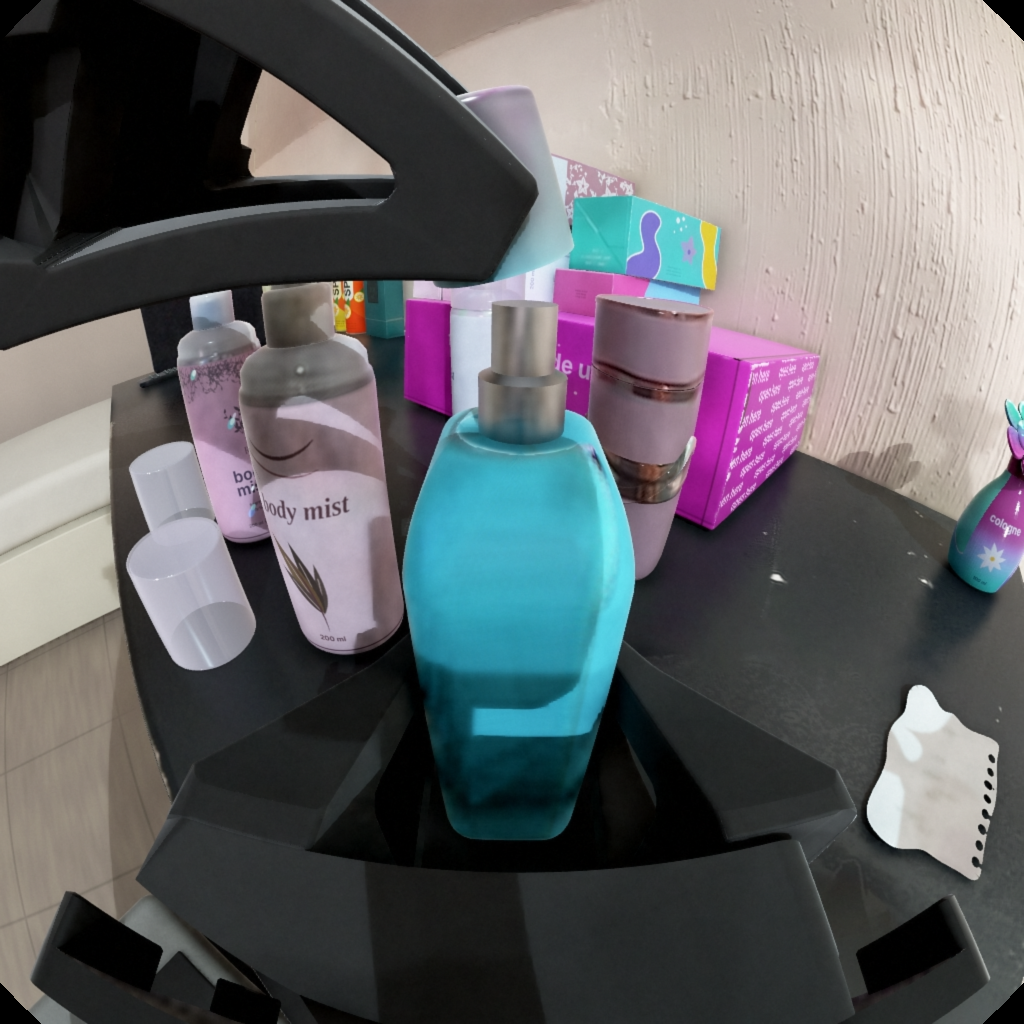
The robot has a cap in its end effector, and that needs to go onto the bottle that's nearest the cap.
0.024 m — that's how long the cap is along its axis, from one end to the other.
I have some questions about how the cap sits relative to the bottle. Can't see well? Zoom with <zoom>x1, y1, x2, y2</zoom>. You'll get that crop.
<zoom>390, 170, 640, 420</zoom>
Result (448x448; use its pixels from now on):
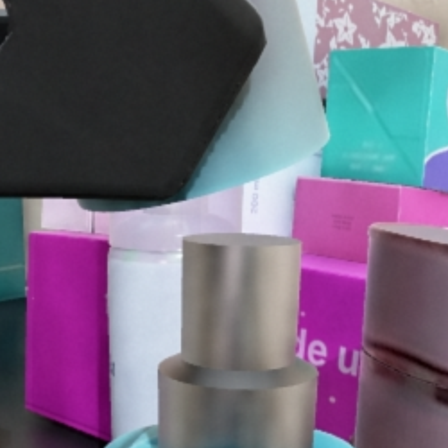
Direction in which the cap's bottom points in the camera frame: [0.26, 0.69, 0.67]
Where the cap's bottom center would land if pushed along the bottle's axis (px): (200, 238)

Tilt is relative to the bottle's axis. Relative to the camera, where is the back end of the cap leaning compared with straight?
Toward the camera

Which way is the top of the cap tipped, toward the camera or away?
toward
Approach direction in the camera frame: [-0.02, 0.85, 0.52]
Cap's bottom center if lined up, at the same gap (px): (243, 162)
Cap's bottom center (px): (201, 161)
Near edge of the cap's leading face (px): (206, 195)
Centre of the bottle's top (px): (241, 238)
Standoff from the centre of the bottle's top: 6.6 mm
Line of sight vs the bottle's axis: 83°
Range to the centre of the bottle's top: 7.4 cm
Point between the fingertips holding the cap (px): (236, 89)
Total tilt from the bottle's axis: 20°
